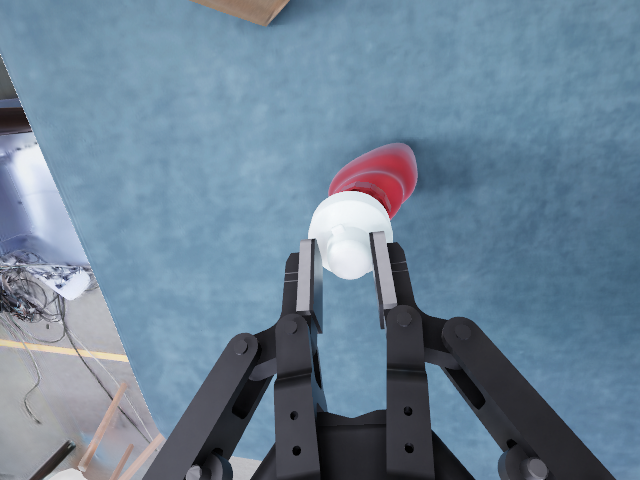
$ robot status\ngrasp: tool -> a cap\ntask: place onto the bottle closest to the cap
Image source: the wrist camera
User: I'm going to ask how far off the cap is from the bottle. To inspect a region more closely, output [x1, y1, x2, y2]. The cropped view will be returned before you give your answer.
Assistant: [280, 160, 400, 280]
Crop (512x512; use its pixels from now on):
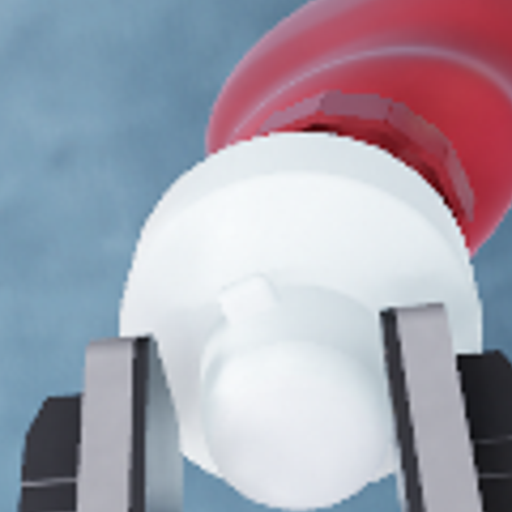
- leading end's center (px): [299, 291]
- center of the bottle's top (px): [335, 243]
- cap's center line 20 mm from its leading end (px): [298, 367]
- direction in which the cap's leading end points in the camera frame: [0.09, -0.46, 0.88]
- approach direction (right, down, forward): [0.23, -0.39, 0.89]
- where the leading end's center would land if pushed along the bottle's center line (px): [321, 240]

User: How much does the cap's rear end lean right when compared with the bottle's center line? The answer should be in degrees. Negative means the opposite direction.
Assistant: 9.0

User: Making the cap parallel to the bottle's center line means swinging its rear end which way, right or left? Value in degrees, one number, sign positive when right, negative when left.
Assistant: -9.0

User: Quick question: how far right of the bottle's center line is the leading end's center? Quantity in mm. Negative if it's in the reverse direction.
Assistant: -1.9

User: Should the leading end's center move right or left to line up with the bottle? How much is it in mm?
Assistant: right, 1.9 mm
